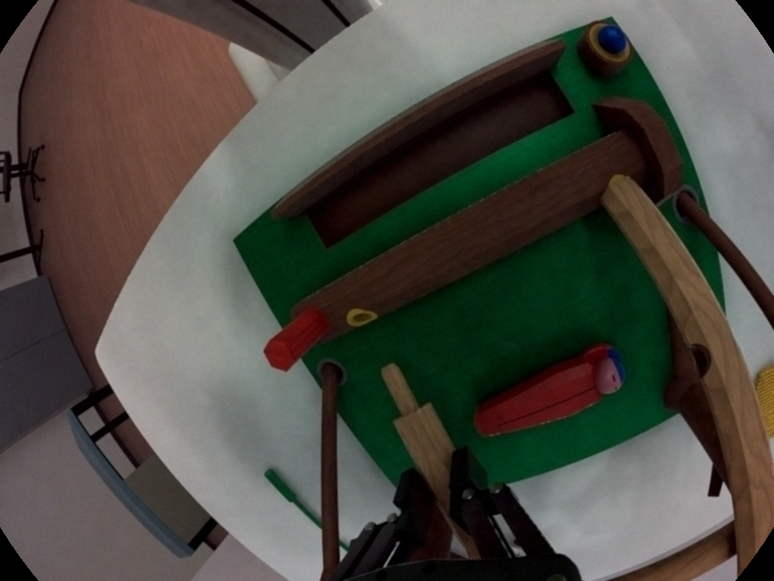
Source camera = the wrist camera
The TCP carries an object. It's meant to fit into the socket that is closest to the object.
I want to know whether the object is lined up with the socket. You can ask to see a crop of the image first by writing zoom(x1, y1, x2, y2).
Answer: zoom(280, 280, 440, 440)
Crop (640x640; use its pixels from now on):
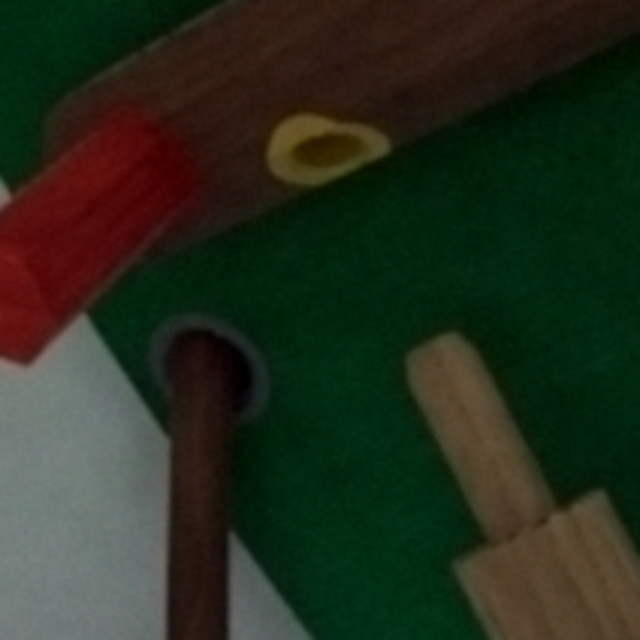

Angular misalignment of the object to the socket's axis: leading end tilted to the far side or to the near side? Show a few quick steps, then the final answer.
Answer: If it were straight, the object would be seen about 71° from end-on
It's seen about 83° from end-on
Its tail end leans 83 - 71 = 12° to the far side, so its leading end points to the near side
So: Near side

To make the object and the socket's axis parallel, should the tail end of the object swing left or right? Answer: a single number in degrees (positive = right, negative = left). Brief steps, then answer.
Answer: Leading end at (431, 344)
30 mm back along its center line: (559, 592)
If it were straight, that would be at (484, 618)
The difference has a component of 82.0 px right
At about 9.84 px/mm, that's 82.0 / 9.84 = 8.3 mm
Its tail end leans asin(8.3 / 30) = 16° that way, so its leading end points left
So: -16

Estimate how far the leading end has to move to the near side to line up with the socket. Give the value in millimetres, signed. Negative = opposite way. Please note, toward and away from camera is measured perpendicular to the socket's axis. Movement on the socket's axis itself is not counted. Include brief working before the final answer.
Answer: Leading end at (431, 344), socket at (328, 154)
Gap along the axis ≈ 24.1 mm
Pushed straight in, it lands at (394, 148)
Its miss has a component of 5.4 px to the far side
Scale that way ≈ 4.08 px/mm
Offset = 5.4 / 4.08 = 1.3 mm
So: +1.3
